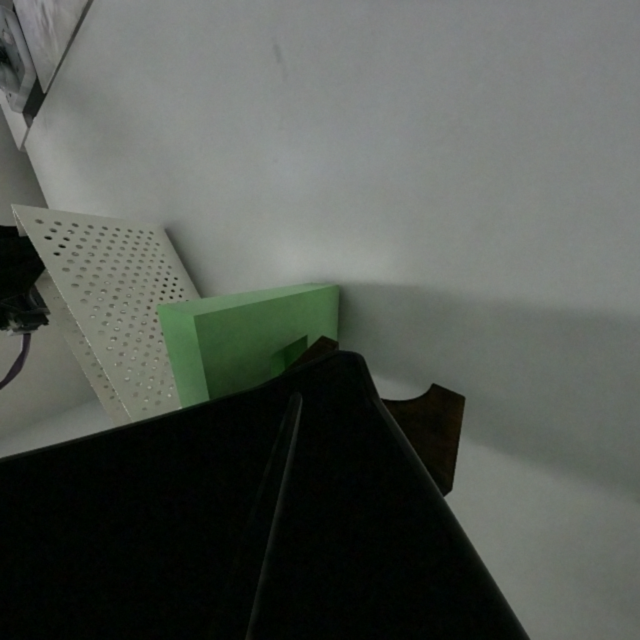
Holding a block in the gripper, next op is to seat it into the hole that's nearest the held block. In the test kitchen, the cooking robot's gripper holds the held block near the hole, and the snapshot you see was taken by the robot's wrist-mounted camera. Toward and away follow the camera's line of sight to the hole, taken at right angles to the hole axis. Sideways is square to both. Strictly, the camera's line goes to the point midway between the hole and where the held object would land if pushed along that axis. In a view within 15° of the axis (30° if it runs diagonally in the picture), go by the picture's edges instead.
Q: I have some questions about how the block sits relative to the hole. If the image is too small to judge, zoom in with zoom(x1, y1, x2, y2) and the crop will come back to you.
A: zoom(170, 250, 470, 550)
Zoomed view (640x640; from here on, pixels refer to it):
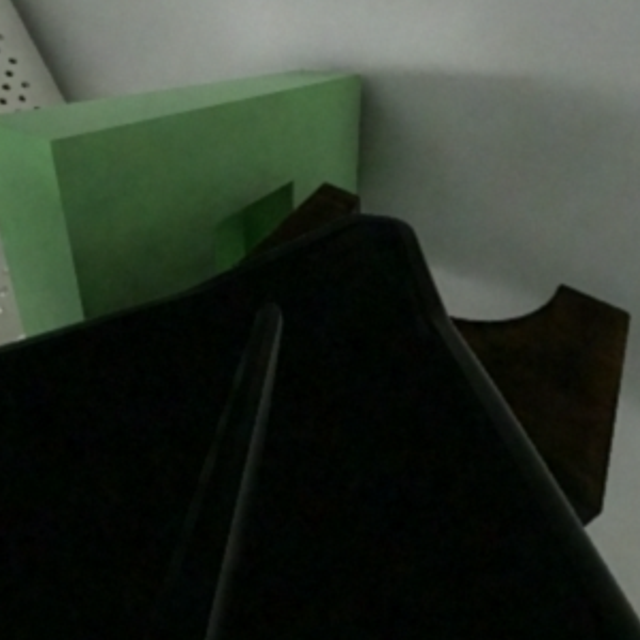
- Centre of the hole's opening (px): [260, 253]
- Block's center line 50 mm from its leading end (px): [522, 401]
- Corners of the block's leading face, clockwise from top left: [231, 266], [324, 179], [332, 261], [257, 347]
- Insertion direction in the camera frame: [-0.86, -0.16, 0.48]
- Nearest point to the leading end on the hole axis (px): [297, 267]
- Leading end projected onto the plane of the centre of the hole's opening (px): [253, 249]
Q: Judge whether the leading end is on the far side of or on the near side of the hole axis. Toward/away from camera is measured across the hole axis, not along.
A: Near side
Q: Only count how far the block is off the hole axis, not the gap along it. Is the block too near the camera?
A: Yes
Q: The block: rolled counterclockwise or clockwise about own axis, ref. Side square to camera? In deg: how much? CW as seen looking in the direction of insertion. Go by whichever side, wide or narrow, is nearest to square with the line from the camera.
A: Clockwise, 28°
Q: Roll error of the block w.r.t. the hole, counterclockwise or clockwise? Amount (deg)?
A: Counterclockwise, 18°
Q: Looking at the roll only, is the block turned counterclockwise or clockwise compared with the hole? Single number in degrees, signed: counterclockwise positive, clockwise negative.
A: 18
